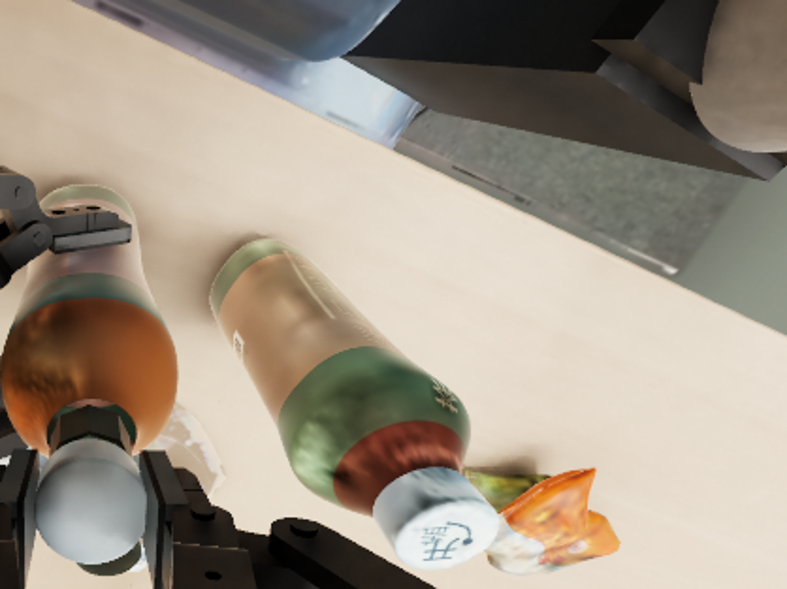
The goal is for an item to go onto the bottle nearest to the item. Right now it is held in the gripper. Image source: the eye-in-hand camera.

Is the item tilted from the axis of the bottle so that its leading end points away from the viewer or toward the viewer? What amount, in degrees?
19° away
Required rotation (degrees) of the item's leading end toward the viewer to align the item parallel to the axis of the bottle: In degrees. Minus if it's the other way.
19
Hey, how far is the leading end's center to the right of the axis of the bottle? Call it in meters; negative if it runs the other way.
0.000
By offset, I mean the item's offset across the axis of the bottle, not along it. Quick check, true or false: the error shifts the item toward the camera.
False
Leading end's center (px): (90, 487)
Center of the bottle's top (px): (90, 465)
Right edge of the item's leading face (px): (142, 485)
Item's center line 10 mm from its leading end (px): (90, 501)
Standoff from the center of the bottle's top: 0.006 m
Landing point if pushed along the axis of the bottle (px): (89, 474)
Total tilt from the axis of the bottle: 19°
